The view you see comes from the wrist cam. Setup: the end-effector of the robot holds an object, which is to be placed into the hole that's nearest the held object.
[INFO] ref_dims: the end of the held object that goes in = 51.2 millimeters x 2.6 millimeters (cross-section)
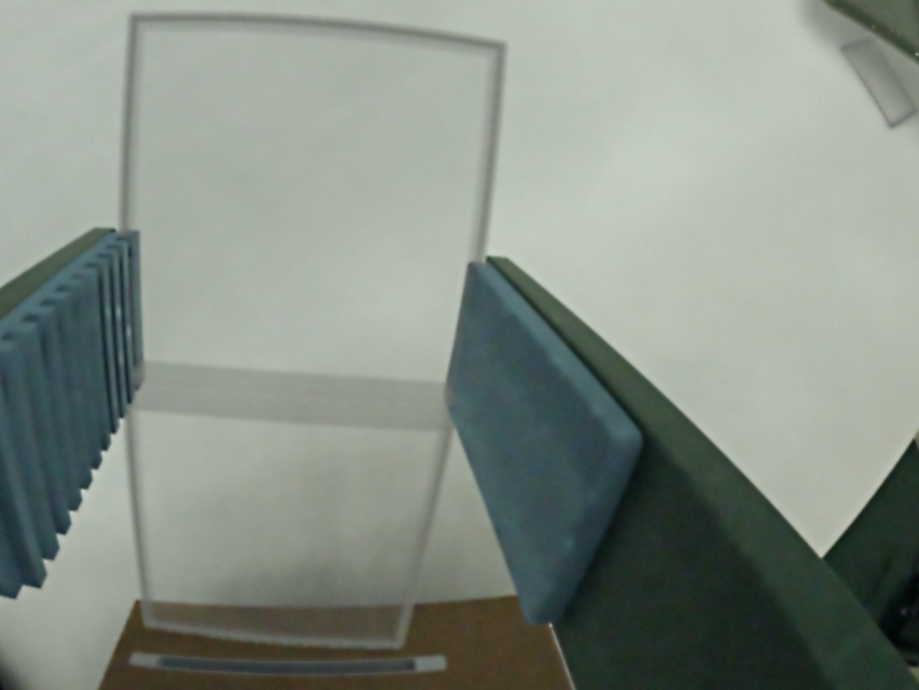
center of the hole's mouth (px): [283, 668]
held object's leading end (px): [272, 641]
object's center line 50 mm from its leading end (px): [288, 419]
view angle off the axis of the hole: 39°
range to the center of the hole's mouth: 12.0 cm
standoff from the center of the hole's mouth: 5.3 mm
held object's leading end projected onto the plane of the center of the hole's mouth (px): [275, 657]
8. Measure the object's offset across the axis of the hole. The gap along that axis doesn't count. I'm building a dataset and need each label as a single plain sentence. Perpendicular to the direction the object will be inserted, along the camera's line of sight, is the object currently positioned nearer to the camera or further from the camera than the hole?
It is positioned further from the camera.
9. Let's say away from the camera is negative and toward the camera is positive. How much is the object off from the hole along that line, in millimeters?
-3.0 mm
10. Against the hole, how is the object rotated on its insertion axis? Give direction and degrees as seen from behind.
Anticlockwise 2°
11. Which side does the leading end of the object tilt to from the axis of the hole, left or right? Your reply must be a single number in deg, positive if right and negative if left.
-8
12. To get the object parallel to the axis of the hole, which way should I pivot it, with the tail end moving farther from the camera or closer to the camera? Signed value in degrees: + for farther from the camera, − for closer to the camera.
1
